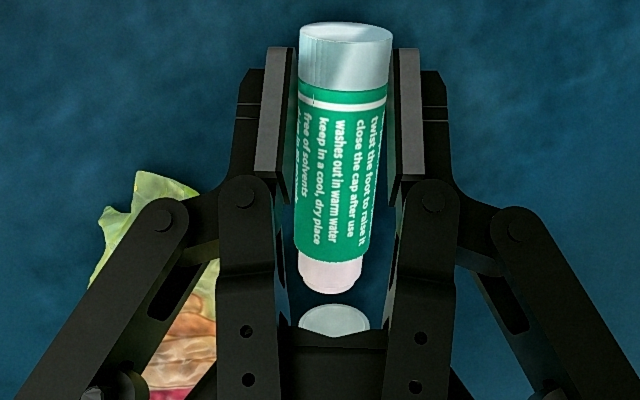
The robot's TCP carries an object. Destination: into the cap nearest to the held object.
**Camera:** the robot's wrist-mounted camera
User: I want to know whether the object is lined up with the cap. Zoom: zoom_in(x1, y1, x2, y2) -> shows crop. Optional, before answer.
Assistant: zoom_in(170, 10, 560, 400)
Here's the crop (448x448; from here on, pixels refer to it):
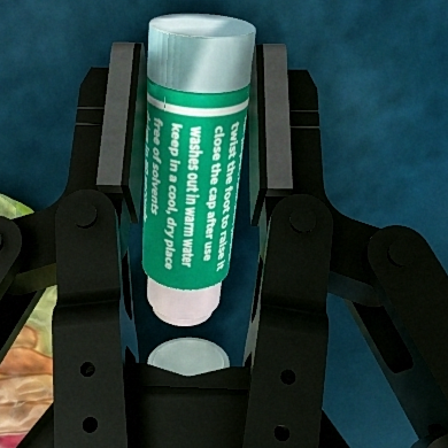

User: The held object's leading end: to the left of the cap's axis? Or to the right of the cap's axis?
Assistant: Left

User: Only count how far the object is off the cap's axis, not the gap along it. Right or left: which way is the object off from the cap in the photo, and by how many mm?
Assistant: Left, 1.4 mm

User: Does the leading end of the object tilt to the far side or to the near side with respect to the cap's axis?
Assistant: Far side

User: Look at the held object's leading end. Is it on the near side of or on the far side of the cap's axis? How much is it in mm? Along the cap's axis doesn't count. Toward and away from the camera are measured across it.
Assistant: Far side, 2.4 mm

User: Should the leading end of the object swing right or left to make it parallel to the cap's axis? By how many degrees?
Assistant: Right, 4.2 degrees

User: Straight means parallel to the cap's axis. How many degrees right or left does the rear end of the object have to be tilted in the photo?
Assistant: 4.2° left.
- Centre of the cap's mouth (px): (188, 361)
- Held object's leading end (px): (182, 306)
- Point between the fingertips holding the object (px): (197, 89)
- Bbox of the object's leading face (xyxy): [152, 288, 212, 326]
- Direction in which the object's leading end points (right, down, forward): [-0.05, 0.86, 0.50]
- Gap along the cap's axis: 19.2 mm
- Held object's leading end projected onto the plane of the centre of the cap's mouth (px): (183, 356)
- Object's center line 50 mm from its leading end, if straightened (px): (179, 154)
